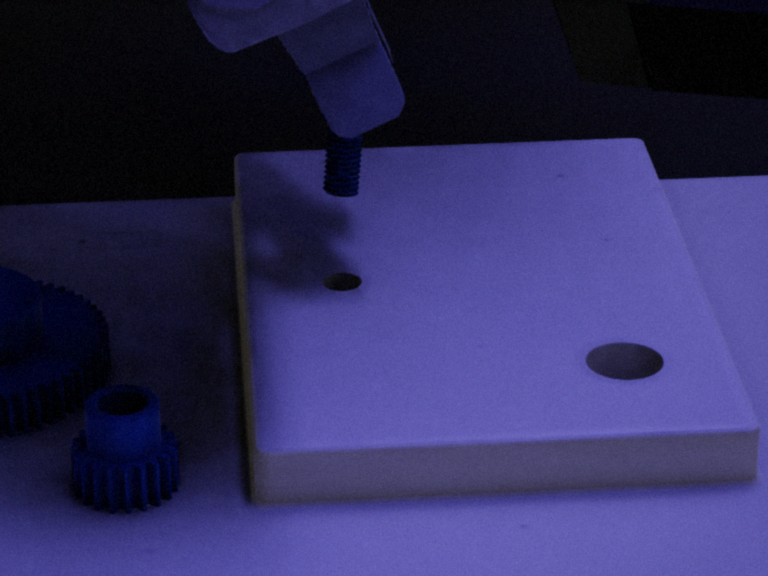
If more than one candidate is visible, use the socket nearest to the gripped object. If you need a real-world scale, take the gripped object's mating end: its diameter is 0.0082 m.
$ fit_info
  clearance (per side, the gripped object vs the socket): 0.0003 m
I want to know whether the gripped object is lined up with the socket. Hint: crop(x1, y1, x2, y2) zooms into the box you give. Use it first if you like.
crop(210, 130, 430, 350)
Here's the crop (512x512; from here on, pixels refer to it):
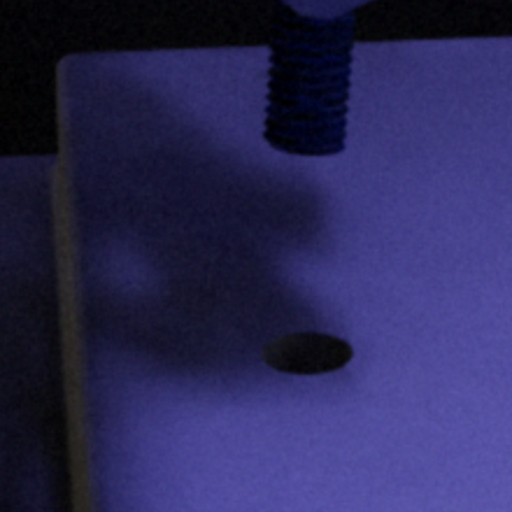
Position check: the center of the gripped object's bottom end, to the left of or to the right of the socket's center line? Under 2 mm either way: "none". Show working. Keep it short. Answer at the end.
Bottom at (303, 144), socket at (306, 352)
Gap along the axis ≈ 22.6 mm
Pushed straight in, it lands at (306, 349)
Its miss has a component of 0.1 px to the left
Scale that way ≈ 10.04 px/mm
Offset = 0.1 / 10.04 = 0.0 mm
Answer: none
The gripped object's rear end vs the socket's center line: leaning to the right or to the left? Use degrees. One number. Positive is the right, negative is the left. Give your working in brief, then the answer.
Bottom at (303, 144)
10 mm back along its center line: (312, 46)
If it were straight, that would be at (302, 51)
The difference has a component of 9.8 px to the right
At about 10.28 px/mm, that's 9.8 / 10.28 = 1.0 mm
Its rear end leans asin(1.0 / 10) = 6° that way, so its bottom points to the left
Answer: 6
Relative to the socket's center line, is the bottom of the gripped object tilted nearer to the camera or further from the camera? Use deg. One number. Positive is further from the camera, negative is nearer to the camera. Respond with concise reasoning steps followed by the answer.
If it were straight, the gripped object would be seen about 65° from end-on
It's seen about 73° from end-on
Its rear end leans 73 - 65 = 8° further from the camera, so its bottom points nearer to the camera
Answer: -8
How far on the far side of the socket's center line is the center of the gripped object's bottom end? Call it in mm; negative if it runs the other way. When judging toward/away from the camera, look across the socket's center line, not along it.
0.6
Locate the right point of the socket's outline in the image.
(352, 351)
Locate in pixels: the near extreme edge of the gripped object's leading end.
(304, 156)
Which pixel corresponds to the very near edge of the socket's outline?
(307, 373)
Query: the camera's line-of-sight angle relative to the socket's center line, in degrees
63°
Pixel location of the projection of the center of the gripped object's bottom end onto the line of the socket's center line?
(303, 146)
